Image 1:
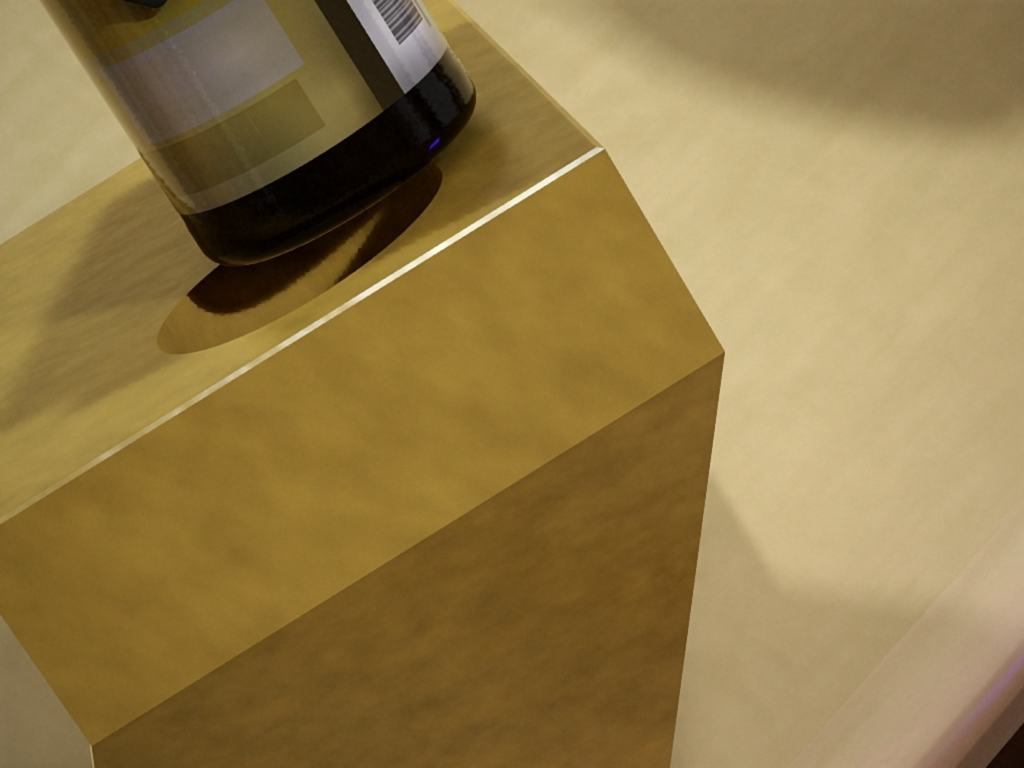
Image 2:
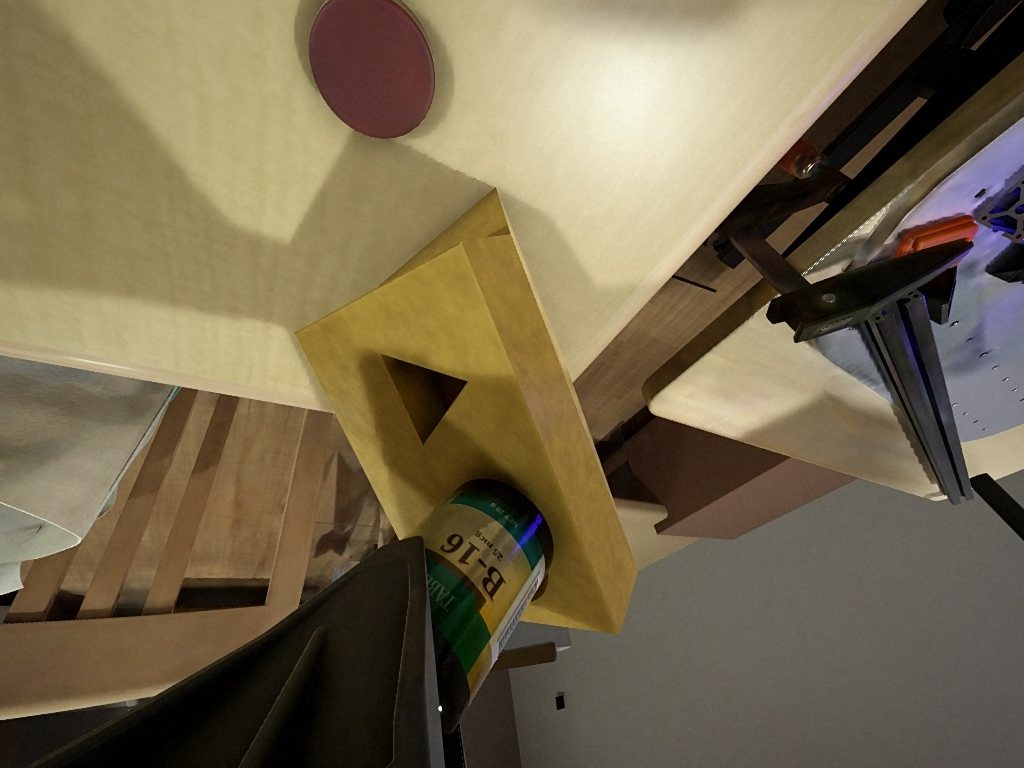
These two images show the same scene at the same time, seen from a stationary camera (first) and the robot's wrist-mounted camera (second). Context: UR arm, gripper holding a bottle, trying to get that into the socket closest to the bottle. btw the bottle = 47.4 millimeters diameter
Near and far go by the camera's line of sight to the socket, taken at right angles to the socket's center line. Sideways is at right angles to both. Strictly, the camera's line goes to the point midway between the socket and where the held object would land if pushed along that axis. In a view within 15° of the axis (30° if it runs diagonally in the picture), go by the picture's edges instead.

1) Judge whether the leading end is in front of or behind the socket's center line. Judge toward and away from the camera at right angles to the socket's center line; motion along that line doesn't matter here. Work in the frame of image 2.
in front
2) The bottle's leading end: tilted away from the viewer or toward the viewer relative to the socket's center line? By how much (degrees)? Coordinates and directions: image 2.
0.9 degrees away
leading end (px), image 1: (350, 186)
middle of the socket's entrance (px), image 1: (298, 257)
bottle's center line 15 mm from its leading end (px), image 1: (296, 101)
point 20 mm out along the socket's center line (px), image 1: (225, 141)
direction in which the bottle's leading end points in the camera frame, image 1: [0.51, 0.81, 0.28]
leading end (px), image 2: (502, 526)
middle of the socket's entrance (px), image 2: (496, 557)
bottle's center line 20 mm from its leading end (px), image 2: (475, 560)
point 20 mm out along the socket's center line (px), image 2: (471, 593)
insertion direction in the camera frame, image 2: [0.46, -0.36, 0.81]
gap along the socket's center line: 0.9 mm
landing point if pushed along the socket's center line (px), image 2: (504, 525)
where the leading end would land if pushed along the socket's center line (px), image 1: (353, 191)
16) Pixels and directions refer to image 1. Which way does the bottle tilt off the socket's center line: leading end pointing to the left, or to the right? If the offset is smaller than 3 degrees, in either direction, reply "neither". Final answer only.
neither
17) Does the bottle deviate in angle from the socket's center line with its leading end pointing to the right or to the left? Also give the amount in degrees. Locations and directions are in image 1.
0.5 degrees right
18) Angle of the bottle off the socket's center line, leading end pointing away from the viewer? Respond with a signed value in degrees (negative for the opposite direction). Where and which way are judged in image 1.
-2.1
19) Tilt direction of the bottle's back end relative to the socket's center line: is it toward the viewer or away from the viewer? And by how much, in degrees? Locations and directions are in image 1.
2.1 degrees away
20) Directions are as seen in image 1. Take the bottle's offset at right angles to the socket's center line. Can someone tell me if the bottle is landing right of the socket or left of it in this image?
It's landing right of it.
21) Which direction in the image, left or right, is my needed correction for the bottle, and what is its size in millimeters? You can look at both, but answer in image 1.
Left, 11.9 mm
